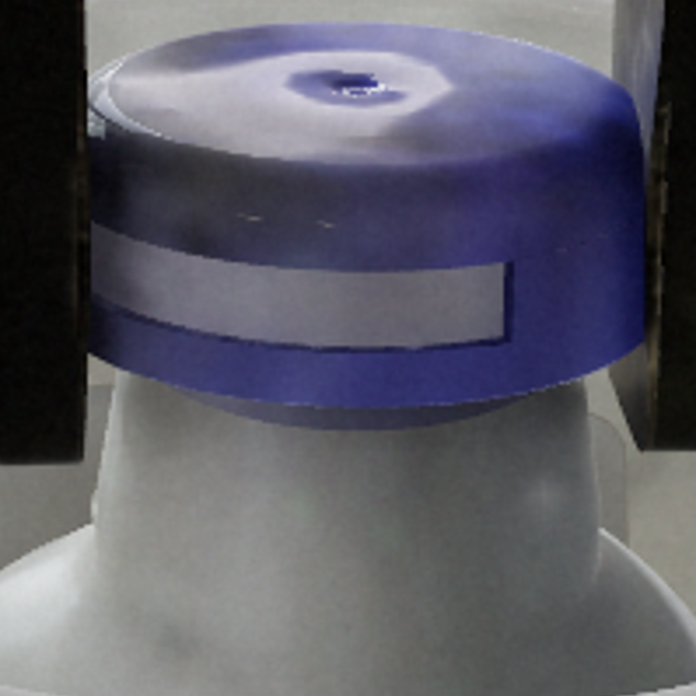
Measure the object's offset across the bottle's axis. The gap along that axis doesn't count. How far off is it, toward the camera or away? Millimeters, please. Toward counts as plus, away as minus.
+5.0 mm
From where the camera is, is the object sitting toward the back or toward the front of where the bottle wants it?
front
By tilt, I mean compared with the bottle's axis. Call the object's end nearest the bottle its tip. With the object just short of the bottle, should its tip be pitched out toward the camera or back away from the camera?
Back away from the camera
